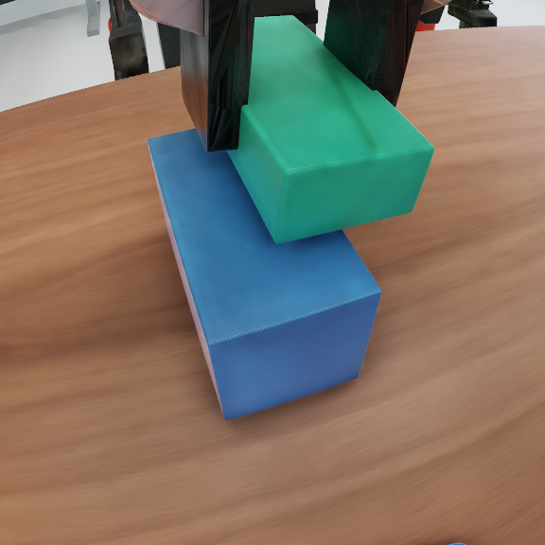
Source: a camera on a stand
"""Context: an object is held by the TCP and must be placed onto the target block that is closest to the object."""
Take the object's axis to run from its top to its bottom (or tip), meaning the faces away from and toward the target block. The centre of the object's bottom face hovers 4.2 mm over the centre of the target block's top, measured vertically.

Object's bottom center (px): (283, 132)
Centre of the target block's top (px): (242, 198)
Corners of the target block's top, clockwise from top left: (145, 138), (263, 111), (386, 291), (206, 347)
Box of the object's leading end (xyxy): [186, 66, 413, 247]
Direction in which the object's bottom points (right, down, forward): [-0.03, 0.70, 0.71]
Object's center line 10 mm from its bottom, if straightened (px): (282, 91)
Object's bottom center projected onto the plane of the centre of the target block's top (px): (283, 148)

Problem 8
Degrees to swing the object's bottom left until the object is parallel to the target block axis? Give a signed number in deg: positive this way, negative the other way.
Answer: -5.9

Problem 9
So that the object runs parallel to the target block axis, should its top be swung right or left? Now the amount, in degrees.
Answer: Left, 5.9°

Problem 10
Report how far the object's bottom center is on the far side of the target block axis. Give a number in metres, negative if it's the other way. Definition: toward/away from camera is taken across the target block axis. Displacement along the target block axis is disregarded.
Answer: 0.016

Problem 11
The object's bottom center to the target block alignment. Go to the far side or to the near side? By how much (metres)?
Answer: Near side, 0.016 m

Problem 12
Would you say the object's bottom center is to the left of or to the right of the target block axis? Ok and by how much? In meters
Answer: Right, 0.009 m

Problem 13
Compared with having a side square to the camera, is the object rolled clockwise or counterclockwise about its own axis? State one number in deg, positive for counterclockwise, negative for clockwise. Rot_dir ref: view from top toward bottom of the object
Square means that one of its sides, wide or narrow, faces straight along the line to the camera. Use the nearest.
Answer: 25.9

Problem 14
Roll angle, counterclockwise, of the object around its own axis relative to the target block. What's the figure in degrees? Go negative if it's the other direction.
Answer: 1.3

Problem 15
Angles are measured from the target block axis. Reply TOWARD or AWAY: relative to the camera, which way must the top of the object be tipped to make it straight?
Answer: AWAY
